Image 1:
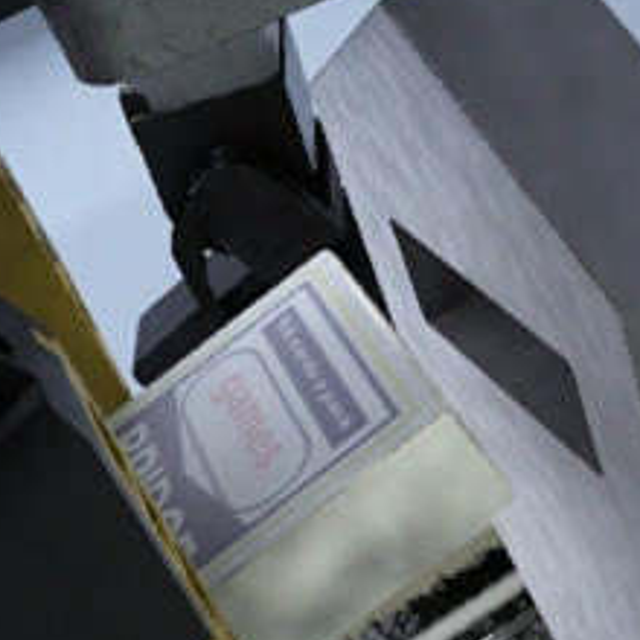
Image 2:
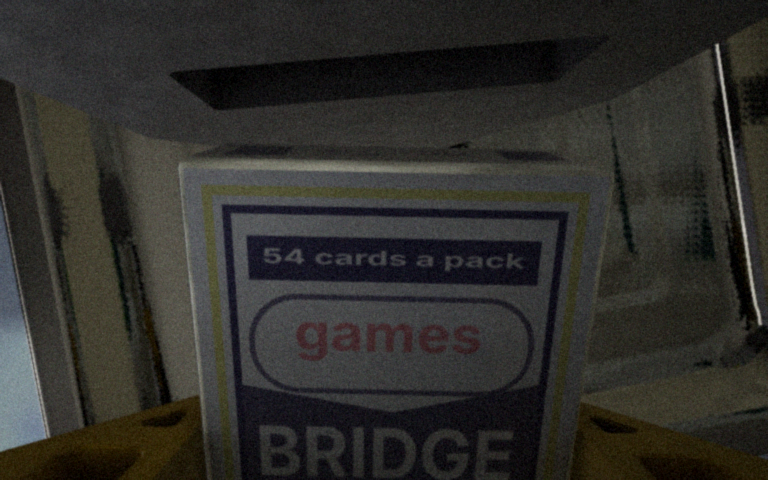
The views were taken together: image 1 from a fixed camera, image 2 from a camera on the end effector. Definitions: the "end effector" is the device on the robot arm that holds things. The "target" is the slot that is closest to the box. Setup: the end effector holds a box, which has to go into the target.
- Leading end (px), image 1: (417, 361)
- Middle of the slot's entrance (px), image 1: (489, 339)
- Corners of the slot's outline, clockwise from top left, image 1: (387, 214), (571, 362), (605, 481), (424, 320)
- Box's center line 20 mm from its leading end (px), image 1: (308, 445)
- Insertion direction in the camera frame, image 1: [0.86, -0.47, 0.21]
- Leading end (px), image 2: (394, 153)
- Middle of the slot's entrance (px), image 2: (388, 77)
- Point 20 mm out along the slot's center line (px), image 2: (400, 214)
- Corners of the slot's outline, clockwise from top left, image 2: (164, 72), (614, 34), (556, 81), (216, 110)
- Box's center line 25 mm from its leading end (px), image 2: (390, 315)
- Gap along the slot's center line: 11.4 mm
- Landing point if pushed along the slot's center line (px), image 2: (387, 72)
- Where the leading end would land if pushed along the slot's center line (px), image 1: (484, 325)
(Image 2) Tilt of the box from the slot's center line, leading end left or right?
Right
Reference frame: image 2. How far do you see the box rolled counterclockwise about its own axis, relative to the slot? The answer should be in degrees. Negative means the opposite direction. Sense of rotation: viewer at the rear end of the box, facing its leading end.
+2
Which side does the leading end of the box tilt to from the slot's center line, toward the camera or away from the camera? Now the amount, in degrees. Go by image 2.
Toward, 15°
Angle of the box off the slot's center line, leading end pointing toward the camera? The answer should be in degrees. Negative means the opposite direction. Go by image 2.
+15
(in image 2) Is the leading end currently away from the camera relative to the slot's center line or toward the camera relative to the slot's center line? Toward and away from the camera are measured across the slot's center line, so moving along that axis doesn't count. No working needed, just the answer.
Toward
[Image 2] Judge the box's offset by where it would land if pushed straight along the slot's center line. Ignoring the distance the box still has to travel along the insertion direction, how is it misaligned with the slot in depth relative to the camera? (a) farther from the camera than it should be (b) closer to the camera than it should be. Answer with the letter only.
b
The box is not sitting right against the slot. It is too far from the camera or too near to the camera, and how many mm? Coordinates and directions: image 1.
Too near to the camera, by 1.2 mm.
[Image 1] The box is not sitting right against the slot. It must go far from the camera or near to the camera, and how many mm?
Far from the camera, by 1.2 mm.
